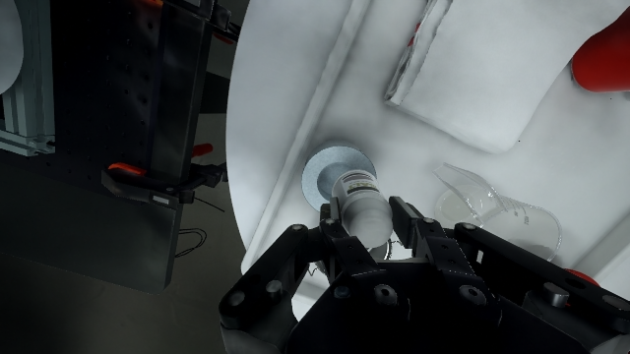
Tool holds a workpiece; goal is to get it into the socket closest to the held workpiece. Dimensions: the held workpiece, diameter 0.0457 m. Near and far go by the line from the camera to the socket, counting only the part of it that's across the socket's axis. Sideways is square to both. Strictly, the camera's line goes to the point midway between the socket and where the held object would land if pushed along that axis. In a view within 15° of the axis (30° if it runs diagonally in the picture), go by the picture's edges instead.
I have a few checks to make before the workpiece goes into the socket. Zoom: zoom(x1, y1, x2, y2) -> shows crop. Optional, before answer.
zoom(280, 130, 400, 250)
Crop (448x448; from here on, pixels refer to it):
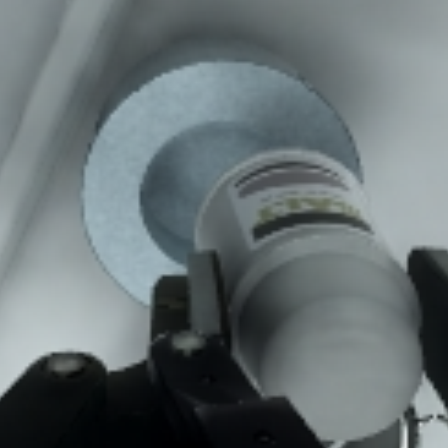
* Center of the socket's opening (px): [220, 199]
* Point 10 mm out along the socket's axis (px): [223, 211]
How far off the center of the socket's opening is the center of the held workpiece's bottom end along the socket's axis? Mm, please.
Unclear from this far: probably 21 to 44 mm. A closer look would settle it.
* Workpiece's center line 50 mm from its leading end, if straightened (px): [323, 325]
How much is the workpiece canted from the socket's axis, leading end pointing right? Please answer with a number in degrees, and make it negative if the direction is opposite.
0
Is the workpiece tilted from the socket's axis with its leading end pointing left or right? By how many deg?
0 degrees
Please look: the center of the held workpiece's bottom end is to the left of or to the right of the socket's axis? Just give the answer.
Right
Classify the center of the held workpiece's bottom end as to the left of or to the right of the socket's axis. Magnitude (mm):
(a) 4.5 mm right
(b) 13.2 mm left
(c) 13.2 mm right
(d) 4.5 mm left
c
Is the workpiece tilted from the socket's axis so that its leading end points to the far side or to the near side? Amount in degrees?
0 degrees
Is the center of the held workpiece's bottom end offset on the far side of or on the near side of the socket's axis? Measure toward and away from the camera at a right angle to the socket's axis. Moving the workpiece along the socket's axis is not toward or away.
Far side
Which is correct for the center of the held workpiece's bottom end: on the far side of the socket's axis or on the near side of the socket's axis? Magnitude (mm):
Far side, 5.2 mm
